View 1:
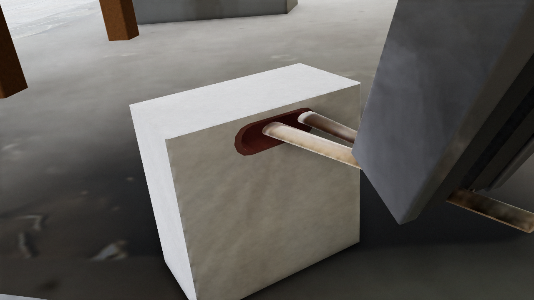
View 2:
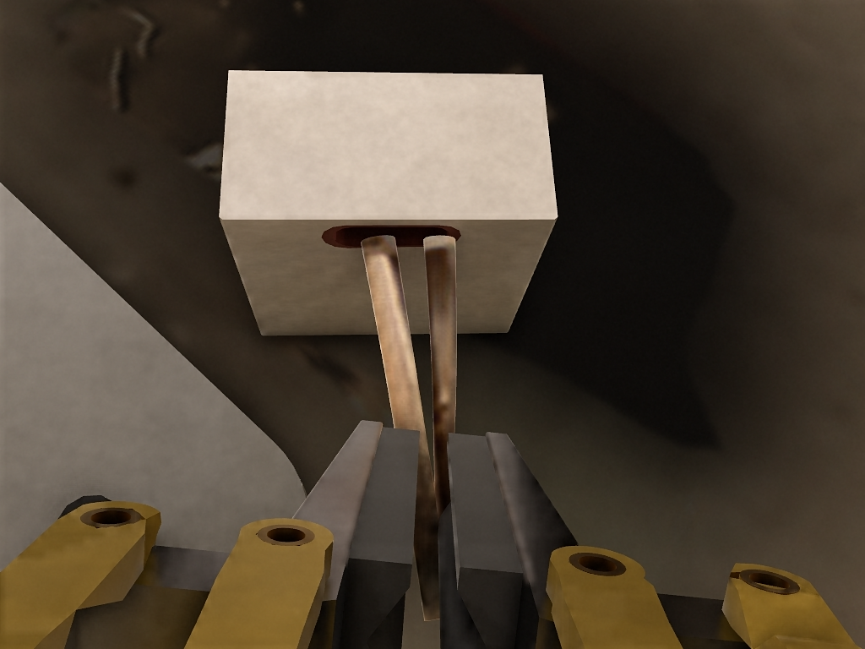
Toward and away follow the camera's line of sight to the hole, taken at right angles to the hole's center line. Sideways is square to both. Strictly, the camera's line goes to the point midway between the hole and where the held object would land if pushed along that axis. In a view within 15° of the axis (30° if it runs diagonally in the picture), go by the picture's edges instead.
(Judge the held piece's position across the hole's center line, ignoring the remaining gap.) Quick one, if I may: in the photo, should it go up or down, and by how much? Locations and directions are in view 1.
Down, 4.6 mm
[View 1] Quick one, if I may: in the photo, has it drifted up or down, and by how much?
Up, 4.6 mm
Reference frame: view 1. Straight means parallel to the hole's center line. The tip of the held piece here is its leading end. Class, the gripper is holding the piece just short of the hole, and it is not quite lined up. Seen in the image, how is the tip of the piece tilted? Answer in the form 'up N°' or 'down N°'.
down 4°
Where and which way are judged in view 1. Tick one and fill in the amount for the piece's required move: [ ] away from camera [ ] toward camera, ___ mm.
Toward camera, 1.0 mm
